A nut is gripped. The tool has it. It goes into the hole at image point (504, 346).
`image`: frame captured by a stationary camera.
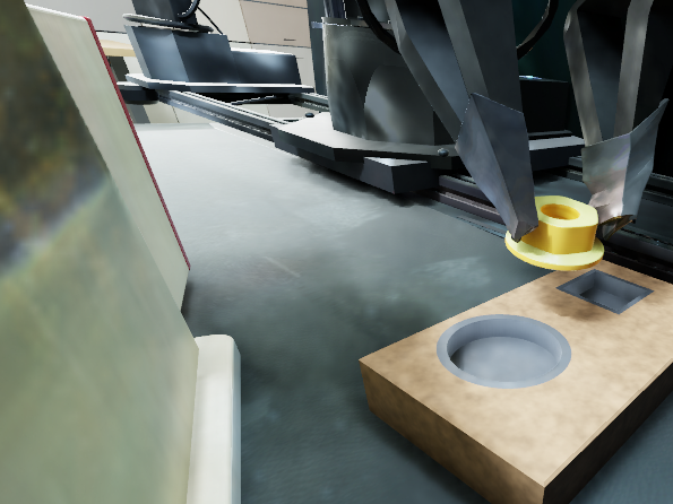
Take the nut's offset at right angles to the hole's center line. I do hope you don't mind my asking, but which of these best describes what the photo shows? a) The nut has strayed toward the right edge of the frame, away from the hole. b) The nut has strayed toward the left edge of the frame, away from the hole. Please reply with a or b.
a
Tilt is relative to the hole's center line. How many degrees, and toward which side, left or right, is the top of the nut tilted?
3 degrees, right
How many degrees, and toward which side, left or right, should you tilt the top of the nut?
3 degrees, left
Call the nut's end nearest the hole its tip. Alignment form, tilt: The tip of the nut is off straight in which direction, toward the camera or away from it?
The tip is off straight by 5° away from the camera.
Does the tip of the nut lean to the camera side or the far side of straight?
It leans to the far side, by 5°.
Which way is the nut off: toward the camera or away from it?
Away from the camera, 27.8 mm.
